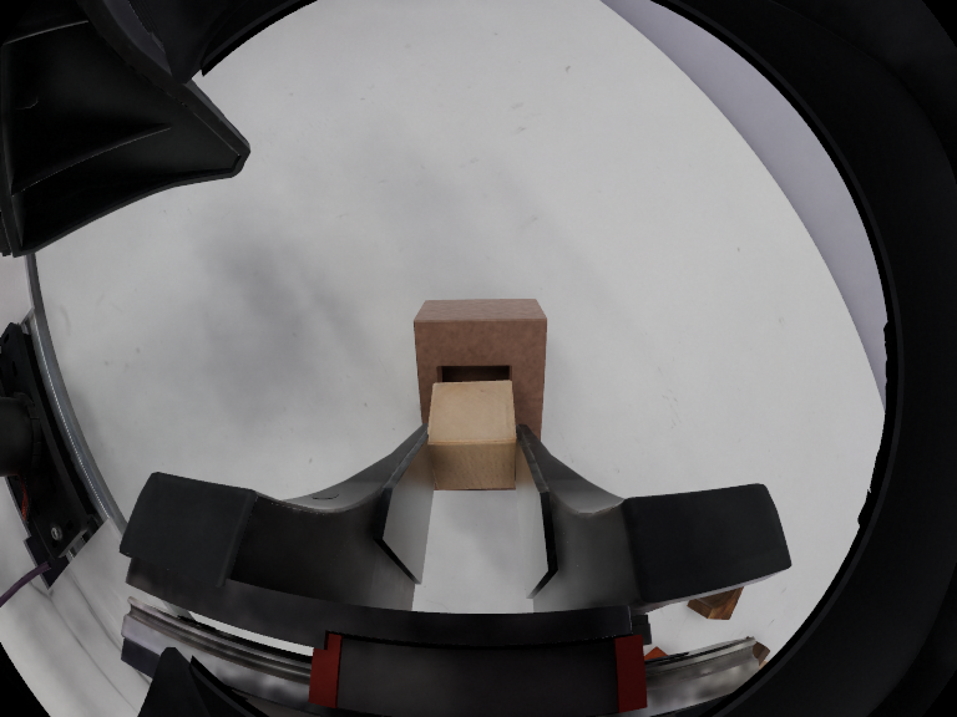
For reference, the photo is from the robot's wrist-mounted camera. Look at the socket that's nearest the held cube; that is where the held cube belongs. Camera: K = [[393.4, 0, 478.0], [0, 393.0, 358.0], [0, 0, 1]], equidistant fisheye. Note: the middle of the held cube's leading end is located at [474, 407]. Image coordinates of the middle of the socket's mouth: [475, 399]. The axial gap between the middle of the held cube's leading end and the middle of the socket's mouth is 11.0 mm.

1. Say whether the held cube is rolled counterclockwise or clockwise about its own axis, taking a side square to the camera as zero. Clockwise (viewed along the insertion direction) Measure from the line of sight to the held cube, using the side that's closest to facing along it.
counterclockwise
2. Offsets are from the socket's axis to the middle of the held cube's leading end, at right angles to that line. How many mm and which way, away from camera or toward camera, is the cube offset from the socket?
2.0 mm toward the camera.
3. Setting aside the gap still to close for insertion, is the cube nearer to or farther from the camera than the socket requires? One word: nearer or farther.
nearer
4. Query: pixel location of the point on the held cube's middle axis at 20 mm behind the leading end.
[473, 446]
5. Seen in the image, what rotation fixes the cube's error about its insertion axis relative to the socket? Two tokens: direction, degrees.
clockwise 2.0
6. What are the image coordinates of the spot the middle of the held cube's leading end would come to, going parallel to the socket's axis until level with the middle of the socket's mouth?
[474, 395]
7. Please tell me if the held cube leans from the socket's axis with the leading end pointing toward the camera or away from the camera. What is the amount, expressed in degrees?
toward, 18.5°
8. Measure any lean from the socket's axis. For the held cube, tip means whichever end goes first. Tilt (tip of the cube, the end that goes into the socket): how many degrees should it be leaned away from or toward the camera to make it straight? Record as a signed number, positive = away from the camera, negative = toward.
18.5°
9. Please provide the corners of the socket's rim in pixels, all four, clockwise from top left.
[436, 366], [512, 365], [510, 429], [440, 429]
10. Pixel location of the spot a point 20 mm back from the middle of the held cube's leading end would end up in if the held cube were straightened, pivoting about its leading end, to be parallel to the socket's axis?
[473, 433]
